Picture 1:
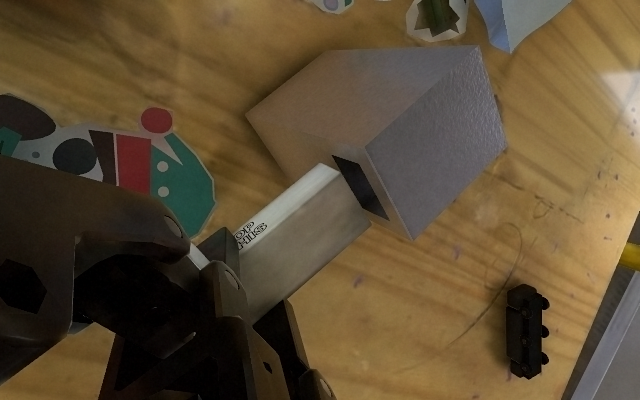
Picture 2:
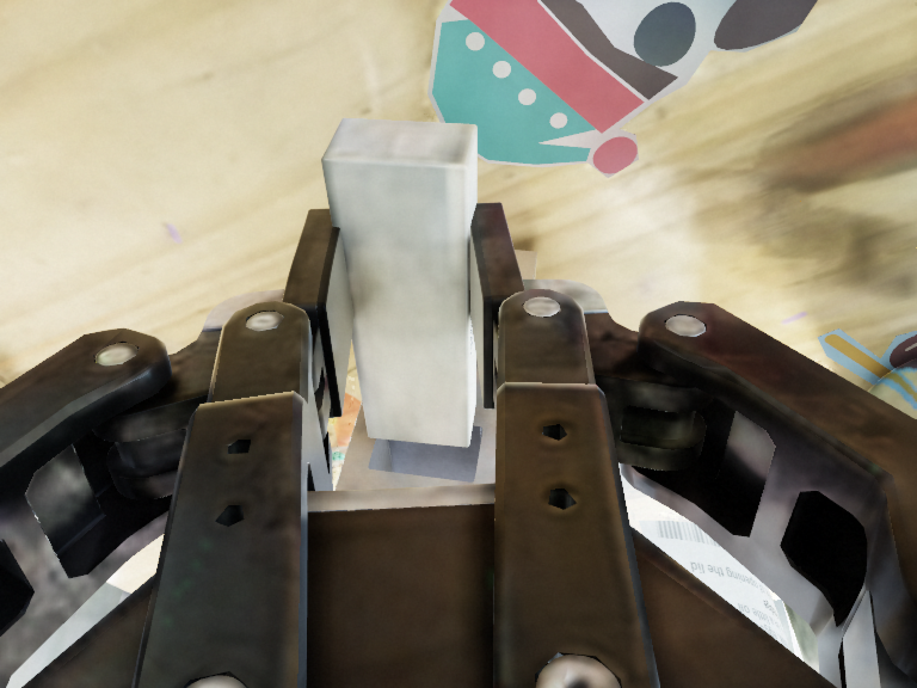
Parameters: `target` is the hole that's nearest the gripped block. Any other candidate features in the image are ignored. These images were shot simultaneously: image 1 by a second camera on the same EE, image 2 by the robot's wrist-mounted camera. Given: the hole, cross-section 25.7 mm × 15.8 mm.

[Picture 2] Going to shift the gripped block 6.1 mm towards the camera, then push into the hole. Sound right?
No. Tilt the gripped block's rear end 4° towards the camera, pivoting on its leading end. Then make that move, and slide it straight in.
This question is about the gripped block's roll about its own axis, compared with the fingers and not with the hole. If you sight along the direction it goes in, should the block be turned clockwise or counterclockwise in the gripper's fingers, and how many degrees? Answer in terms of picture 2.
Counterclockwise, 11 degrees
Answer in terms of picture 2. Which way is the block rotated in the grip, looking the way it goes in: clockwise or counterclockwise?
clockwise
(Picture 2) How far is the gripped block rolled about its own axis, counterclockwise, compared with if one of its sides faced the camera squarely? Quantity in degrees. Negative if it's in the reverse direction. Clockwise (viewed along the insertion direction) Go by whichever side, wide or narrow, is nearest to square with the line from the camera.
-13
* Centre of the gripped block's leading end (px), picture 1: (346, 193)
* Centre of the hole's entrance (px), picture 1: (360, 188)
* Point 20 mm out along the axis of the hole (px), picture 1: (317, 227)
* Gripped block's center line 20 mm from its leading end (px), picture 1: (302, 230)
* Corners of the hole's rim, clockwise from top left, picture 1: (330, 154), (358, 163), (390, 221), (362, 208)
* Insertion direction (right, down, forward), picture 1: [0.72, -0.65, 0.24]
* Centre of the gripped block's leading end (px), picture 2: (423, 419)
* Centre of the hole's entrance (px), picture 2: (426, 447)
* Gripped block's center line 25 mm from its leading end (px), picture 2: (417, 347)
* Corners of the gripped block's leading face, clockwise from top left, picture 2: (380, 392), (476, 401), (469, 448), (367, 438)
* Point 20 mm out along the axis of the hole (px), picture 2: (421, 398)
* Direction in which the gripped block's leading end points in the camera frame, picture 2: [0.01, 0.71, 0.71]
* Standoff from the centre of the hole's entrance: 3.1 mm
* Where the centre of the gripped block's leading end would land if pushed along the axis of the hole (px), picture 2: (424, 426)
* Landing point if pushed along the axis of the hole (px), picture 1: (352, 187)
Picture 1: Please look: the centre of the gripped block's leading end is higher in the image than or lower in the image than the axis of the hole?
Higher
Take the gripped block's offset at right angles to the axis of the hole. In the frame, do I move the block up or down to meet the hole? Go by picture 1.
down
